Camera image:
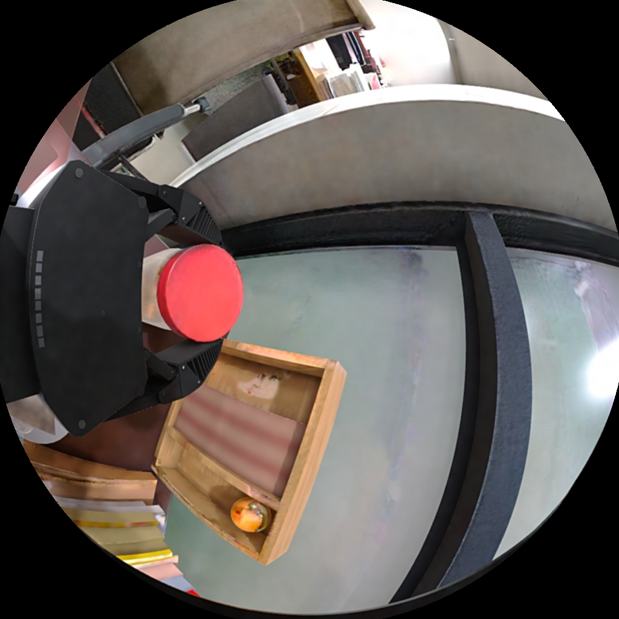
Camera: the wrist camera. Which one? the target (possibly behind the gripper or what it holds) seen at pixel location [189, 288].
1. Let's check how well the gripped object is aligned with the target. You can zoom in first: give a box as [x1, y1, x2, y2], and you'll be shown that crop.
[130, 190, 290, 350]
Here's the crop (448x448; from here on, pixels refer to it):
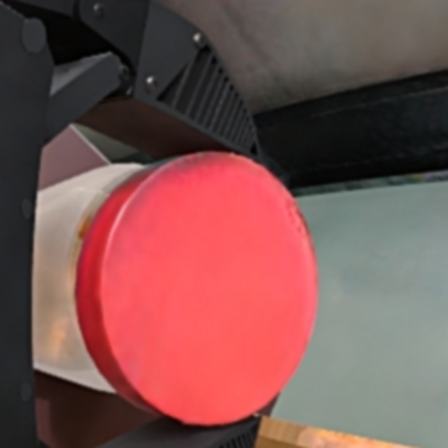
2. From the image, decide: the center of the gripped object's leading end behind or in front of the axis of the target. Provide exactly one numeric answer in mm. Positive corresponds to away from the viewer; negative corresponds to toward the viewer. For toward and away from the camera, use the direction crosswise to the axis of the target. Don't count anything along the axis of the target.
3.8
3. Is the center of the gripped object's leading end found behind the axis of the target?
yes
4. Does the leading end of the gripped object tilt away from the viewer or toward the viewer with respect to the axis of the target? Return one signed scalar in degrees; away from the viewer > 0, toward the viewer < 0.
0.5
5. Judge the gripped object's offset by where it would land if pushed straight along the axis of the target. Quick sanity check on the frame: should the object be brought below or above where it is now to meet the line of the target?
Above
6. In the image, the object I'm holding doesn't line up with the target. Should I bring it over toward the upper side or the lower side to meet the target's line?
upper
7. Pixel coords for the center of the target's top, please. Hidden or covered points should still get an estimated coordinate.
(167, 277)
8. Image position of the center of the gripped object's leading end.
(191, 288)
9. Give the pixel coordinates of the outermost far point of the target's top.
(253, 277)
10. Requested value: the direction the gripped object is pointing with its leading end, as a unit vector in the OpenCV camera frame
[-0.88, -0.06, 0.47]
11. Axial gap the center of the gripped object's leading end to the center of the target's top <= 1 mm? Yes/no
no
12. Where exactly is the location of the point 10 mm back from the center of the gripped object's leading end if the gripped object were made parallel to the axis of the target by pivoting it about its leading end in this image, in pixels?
(211, 288)
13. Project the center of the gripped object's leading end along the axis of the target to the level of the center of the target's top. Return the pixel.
(178, 288)
